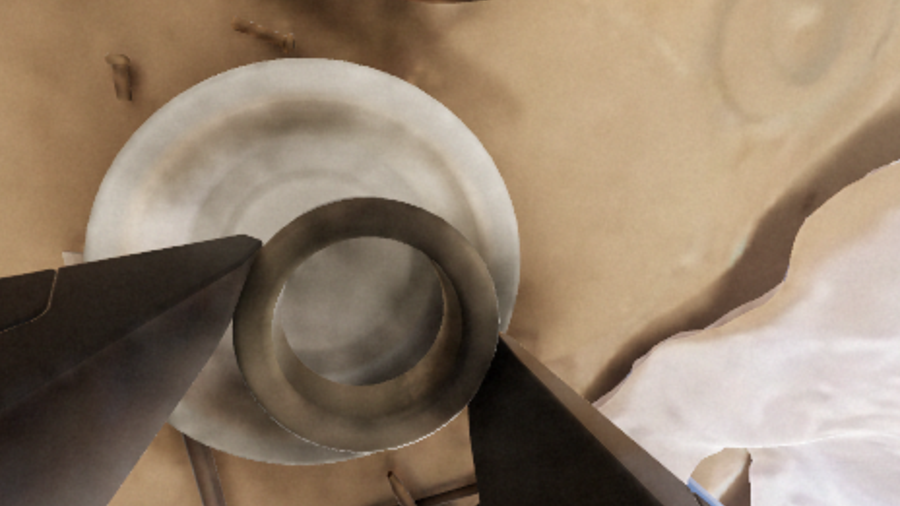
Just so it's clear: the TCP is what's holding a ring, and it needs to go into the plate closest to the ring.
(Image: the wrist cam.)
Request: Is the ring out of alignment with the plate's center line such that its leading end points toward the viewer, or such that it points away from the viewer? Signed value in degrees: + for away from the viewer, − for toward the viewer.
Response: 7
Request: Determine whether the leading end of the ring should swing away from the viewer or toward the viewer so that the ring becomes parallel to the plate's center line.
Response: Toward
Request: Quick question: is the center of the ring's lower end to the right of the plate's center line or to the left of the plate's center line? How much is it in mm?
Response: 9.6 mm right
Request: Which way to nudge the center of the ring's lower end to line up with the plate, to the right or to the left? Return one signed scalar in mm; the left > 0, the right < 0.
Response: 9.6
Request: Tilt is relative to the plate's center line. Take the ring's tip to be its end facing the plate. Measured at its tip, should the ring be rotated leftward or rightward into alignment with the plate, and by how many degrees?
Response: Leftward, 2°
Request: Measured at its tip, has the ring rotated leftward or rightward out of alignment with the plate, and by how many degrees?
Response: Rightward, 2°
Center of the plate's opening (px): x=318, y=293
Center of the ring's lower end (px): x=363, y=309
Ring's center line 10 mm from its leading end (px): x=367, y=326
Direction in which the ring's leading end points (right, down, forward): [-0.06, -0.16, 0.98]
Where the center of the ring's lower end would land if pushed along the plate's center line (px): x=357, y=290
